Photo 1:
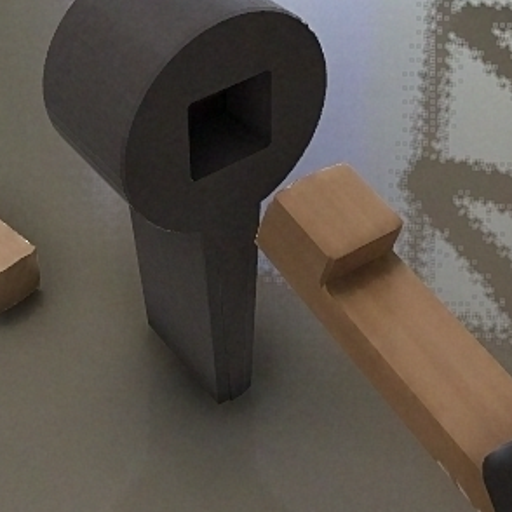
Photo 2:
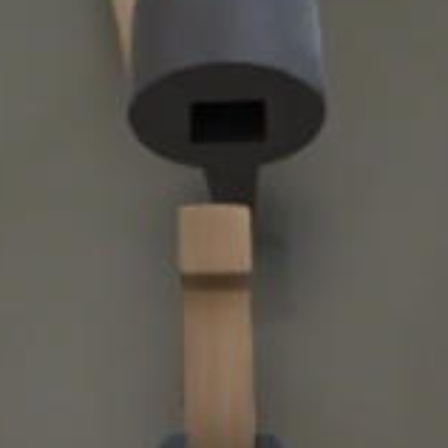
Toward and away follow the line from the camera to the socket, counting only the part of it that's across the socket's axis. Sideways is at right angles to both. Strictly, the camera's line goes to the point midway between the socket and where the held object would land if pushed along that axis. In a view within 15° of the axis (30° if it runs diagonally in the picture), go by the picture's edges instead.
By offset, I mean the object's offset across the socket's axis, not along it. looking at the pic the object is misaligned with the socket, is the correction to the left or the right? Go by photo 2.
to the right
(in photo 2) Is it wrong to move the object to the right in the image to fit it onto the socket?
No
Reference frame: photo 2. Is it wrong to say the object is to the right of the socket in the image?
Yes
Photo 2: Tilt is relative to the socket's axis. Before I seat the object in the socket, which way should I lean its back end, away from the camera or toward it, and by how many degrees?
Toward the camera, by 14 degrees.
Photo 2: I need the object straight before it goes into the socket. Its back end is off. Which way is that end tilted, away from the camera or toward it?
Away from the camera.
